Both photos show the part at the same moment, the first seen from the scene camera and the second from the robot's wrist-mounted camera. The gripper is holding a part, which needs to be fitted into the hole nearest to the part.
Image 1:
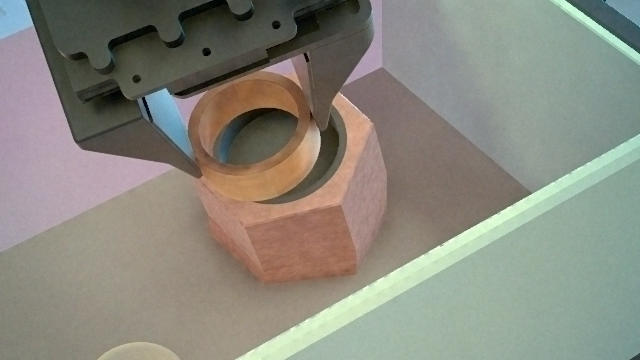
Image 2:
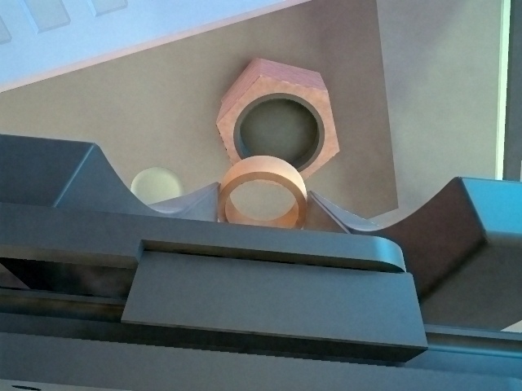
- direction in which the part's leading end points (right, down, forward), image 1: [0.21, 0.53, 0.82]
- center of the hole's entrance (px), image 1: [279, 144]
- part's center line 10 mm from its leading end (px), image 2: [262, 204]
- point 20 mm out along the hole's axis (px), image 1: [267, 113]
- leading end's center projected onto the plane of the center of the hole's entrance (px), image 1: [276, 190]
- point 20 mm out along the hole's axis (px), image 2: [279, 156]
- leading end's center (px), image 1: [260, 148]
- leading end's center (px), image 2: [263, 193]
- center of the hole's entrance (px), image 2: [278, 138]
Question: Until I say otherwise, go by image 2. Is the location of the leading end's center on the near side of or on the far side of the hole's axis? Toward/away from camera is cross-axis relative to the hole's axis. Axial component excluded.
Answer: far side
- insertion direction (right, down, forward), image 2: [0.02, -0.57, 0.82]
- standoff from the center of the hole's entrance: 27.0 mm
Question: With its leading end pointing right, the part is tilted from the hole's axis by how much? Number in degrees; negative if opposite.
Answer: 1.2
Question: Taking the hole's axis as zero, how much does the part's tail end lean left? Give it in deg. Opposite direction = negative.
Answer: 1.2
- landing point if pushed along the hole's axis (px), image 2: [263, 165]
